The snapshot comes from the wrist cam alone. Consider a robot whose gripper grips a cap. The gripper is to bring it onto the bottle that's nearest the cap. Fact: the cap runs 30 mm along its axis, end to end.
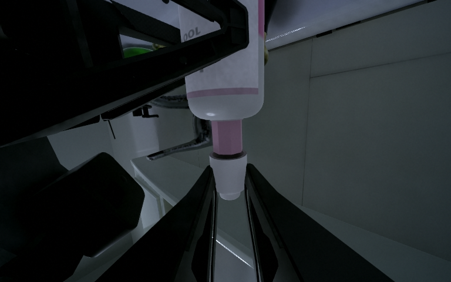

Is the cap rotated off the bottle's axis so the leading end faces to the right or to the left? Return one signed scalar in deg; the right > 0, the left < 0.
0
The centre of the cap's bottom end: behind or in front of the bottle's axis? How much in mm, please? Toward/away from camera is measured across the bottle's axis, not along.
Can't tell exactly from this view: probably between 8.0 mm in front and 2.0 mm behind. I'd look again from closer, or from another side.
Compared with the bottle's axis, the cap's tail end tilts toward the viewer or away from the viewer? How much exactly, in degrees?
away, 2°
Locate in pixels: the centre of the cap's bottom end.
(228, 153)
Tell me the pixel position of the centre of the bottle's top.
(228, 150)
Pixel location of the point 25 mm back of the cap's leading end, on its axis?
(229, 188)
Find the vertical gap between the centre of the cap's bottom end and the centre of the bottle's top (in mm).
1.8 mm
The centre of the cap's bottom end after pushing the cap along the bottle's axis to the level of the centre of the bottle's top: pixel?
(227, 150)
